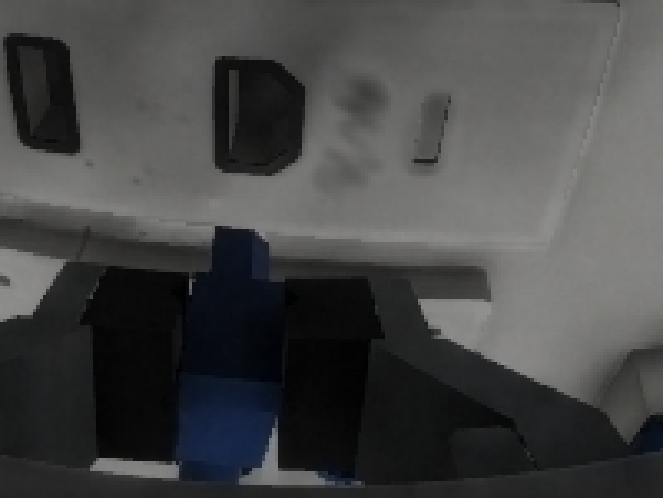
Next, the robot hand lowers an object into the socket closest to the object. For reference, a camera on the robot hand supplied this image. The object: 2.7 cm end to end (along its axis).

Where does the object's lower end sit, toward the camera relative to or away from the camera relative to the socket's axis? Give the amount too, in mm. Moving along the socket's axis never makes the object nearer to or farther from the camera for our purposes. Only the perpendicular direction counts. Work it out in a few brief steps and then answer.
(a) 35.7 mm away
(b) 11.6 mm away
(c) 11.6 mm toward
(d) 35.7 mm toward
Leading end at (236, 271), socket at (258, 120)
Gap along the axis ≈ 22.3 mm
Pushed straight in, it lands at (254, 175)
Its miss has a component of 54.6 px away from the camera
Scale that way ≈ 4.7 px/mm
Offset = 54.6 / 4.7 = 11.6 mm
=> b
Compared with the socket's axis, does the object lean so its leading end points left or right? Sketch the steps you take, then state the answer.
Leading end at (236, 271)
20 mm back along its center line: (228, 381)
If it were straight, that would be at (214, 381)
The difference has a component of 13.2 px right
At about 7.97 px/mm, that's 13.2 / 7.97 = 1.7 mm
Its rear end leans asin(1.7 / 20) = 5° that way, so its leading end points left
=> left
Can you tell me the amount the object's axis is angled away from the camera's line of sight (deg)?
47 deg
